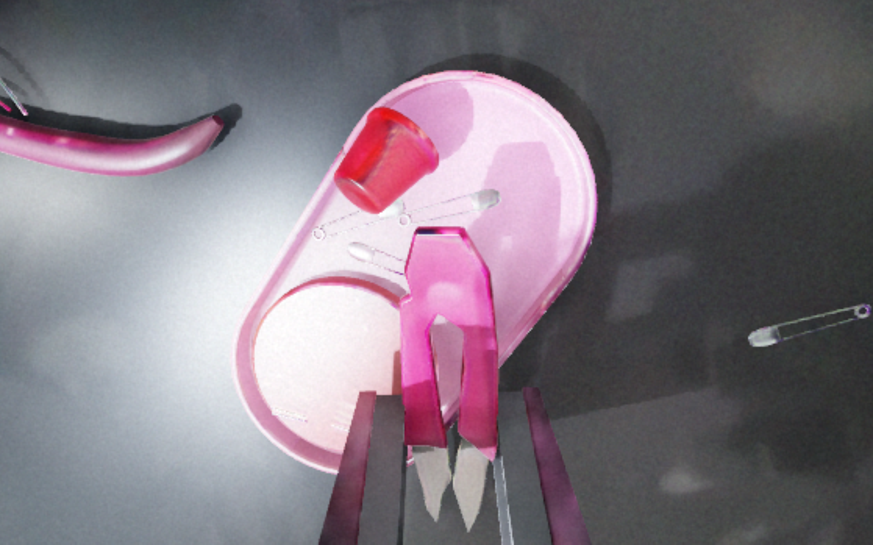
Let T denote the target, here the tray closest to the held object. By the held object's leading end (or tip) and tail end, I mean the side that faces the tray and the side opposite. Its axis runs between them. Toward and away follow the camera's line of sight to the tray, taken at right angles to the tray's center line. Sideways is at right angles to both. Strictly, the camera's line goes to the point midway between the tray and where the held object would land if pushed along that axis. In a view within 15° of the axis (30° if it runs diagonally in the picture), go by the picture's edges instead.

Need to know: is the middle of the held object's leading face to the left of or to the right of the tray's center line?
Right

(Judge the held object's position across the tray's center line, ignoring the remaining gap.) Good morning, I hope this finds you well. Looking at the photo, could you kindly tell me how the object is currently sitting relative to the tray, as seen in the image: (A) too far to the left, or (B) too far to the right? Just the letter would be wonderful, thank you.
B

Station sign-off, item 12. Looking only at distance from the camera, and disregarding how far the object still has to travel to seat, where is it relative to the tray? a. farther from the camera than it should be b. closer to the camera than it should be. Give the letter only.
a

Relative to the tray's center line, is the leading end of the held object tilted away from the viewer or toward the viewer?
Toward

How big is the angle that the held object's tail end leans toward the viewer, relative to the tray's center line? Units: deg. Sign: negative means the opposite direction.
-12
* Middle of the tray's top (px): (398, 297)
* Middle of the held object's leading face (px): (452, 395)
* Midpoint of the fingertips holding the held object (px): (449, 423)
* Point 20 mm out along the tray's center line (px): (377, 329)
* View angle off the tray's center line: 26°
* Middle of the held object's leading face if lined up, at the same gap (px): (386, 315)
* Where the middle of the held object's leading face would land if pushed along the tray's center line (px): (459, 372)
